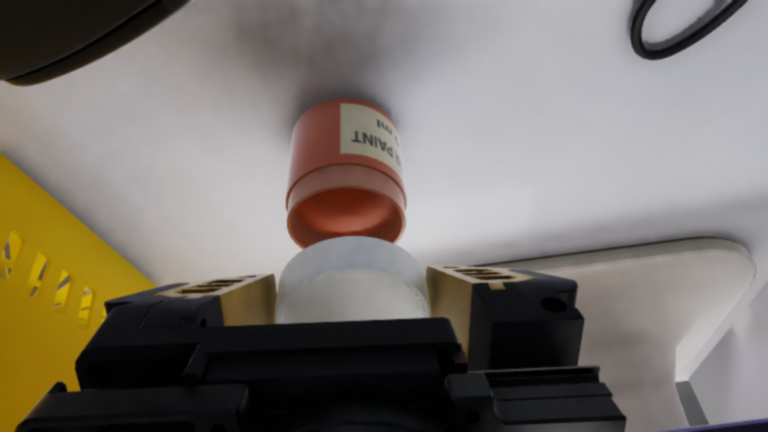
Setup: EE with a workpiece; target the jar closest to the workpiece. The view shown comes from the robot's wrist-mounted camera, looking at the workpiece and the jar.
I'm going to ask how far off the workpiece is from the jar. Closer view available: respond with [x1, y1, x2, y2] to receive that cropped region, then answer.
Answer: [220, 120, 490, 390]
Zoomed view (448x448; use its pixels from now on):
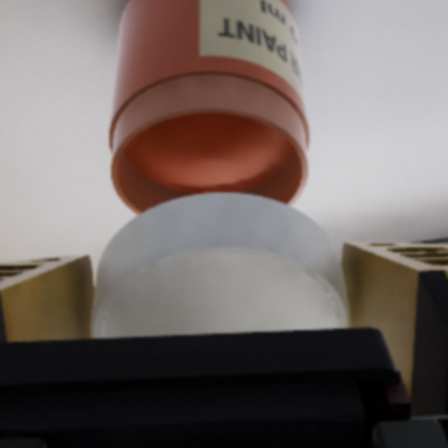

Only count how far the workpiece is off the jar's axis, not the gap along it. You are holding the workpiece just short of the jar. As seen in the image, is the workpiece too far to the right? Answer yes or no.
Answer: Yes

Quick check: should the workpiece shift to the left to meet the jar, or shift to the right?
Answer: It should shift to the left.

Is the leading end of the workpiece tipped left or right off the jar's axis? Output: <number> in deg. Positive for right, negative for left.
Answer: 0

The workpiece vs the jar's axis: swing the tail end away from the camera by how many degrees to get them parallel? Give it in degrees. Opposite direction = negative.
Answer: 10

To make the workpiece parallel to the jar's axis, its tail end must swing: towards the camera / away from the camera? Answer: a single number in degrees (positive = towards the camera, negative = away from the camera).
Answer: -10

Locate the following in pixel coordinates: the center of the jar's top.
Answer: (210, 176)

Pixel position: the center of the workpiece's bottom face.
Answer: (220, 282)

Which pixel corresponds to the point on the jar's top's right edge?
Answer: (309, 175)

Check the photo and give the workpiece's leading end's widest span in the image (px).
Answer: 245 px

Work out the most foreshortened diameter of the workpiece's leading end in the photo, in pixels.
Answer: 166 px

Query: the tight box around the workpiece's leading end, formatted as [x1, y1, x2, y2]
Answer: [97, 191, 341, 357]

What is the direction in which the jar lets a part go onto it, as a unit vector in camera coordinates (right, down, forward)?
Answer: [-0.05, -0.76, 0.65]

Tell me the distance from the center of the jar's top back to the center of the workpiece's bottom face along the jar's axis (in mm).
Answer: 30.1 mm

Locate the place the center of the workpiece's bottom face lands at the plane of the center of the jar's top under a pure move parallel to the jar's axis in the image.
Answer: (219, 177)

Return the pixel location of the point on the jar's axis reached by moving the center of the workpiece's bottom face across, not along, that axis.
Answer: (211, 281)
